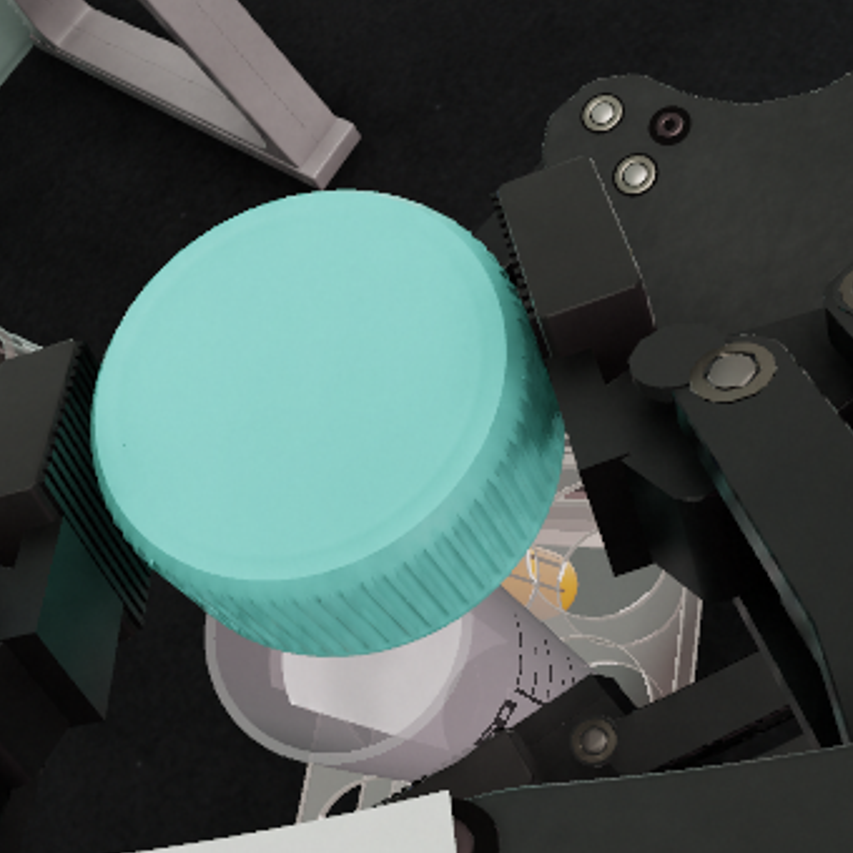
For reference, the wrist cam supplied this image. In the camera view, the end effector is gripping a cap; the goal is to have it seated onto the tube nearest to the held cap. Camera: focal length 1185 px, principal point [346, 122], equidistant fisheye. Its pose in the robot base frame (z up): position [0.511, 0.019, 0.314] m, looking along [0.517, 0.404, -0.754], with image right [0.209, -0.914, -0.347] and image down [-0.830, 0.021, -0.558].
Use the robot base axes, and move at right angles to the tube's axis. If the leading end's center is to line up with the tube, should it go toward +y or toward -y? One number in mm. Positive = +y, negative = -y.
+9

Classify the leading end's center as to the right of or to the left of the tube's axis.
Right

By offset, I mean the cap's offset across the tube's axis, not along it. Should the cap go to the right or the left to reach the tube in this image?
The left

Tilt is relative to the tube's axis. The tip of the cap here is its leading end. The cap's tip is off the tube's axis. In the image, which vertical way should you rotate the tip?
Up

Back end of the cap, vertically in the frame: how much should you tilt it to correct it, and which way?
4°, down

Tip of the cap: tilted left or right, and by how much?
Left by 2°

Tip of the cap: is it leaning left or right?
Left.

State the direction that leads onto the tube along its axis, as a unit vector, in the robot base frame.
[0.00, 0.00, -1.00]

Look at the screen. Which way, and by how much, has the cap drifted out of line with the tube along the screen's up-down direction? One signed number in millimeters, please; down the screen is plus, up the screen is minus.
-8 mm

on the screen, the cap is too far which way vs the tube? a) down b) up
b

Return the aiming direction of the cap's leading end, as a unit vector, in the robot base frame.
[-0.07, 0.02, -1.00]

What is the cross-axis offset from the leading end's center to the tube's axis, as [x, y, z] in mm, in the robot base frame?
[-10.5, 8.8, 0.0]

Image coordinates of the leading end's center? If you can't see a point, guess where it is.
[350, 450]

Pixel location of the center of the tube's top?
[333, 624]

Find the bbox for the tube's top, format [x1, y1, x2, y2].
[203, 490, 471, 765]

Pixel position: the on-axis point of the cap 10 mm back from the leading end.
[307, 395]

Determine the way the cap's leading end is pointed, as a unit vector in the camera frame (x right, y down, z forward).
[0.31, 0.62, 0.72]

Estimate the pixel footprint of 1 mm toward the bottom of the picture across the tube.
9.8

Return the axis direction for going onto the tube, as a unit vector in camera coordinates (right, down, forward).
[0.35, 0.56, 0.75]

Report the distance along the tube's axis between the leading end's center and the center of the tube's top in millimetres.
25 mm

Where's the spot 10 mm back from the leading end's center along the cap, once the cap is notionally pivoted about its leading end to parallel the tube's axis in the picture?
[302, 404]

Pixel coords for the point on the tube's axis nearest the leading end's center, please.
[221, 561]

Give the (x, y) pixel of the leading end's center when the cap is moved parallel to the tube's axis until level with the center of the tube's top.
[439, 533]
